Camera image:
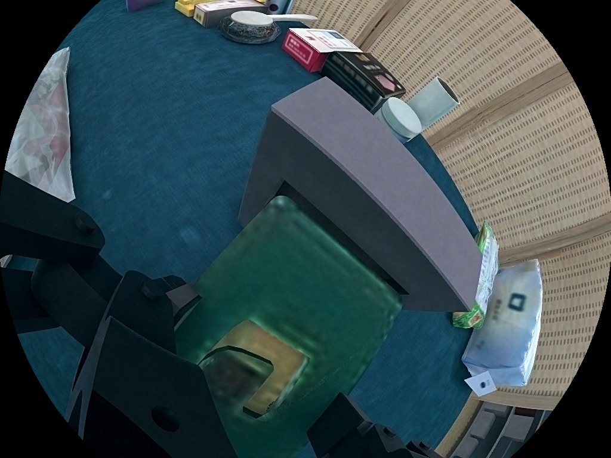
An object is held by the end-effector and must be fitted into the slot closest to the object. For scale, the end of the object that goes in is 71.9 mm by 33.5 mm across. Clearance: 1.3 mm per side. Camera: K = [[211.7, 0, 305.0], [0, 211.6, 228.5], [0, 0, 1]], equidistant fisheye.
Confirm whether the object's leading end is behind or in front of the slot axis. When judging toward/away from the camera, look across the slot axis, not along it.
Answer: behind

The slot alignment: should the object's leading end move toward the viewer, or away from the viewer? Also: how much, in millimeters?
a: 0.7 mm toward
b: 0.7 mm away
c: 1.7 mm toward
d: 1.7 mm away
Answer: c

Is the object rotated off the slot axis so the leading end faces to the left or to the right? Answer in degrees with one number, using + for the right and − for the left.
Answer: 0

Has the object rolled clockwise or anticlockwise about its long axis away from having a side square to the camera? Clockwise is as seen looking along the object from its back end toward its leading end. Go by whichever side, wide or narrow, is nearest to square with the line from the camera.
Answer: clockwise

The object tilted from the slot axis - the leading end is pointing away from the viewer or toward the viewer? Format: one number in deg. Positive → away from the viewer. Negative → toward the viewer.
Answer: 0

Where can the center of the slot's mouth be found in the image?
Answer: (332, 250)

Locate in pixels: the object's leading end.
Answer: (332, 257)

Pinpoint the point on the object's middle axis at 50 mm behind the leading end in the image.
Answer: (267, 350)

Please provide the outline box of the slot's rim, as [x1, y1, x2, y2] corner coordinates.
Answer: [262, 176, 410, 294]

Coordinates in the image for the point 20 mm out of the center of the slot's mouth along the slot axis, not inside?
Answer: (308, 286)

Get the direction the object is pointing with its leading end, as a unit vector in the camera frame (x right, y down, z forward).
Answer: [0.55, -0.73, 0.41]

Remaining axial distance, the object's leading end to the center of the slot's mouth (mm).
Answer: 2.5 mm

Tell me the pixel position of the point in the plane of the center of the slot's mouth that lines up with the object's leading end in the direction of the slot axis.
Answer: (335, 253)
